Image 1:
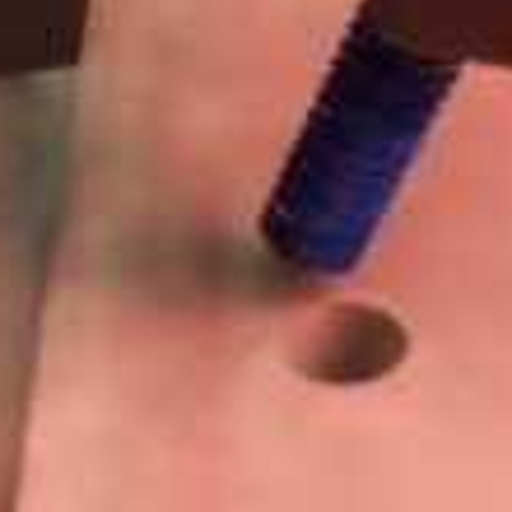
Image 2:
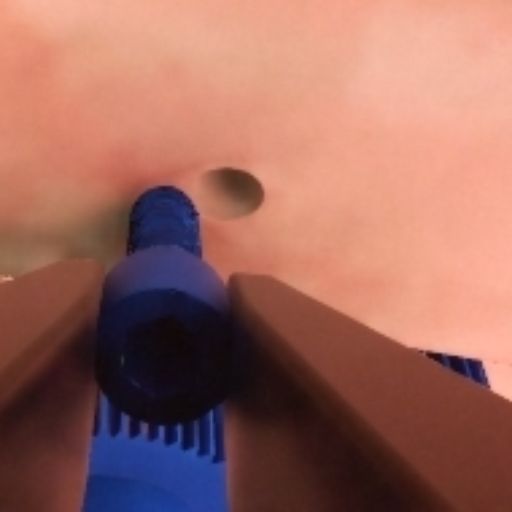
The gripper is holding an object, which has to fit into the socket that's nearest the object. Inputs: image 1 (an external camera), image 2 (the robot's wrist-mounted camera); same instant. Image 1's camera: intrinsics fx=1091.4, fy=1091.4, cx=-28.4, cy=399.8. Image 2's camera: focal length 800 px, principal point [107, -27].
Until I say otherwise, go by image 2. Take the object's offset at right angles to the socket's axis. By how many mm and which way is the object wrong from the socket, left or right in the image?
7 mm left

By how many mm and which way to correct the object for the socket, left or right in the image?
7 mm right

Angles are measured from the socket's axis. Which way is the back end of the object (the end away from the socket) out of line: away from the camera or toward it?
Toward it
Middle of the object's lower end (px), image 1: [306, 244]
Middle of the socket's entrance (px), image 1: [340, 341]
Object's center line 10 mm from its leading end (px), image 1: [366, 124]
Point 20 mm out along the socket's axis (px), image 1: [344, 87]
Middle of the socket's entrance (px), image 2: [225, 195]
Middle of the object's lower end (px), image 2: [164, 218]
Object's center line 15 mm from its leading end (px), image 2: [164, 282]
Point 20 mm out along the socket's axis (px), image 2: [237, 348]
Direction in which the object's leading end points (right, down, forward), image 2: [0.07, -0.12, 0.99]
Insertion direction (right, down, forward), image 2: [0.07, -0.52, 0.85]
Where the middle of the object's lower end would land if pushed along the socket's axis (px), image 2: [164, 195]
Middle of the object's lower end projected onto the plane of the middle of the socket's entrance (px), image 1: [306, 282]

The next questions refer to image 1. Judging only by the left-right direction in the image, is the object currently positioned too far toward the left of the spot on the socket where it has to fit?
Yes

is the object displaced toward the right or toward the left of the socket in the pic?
toward the left
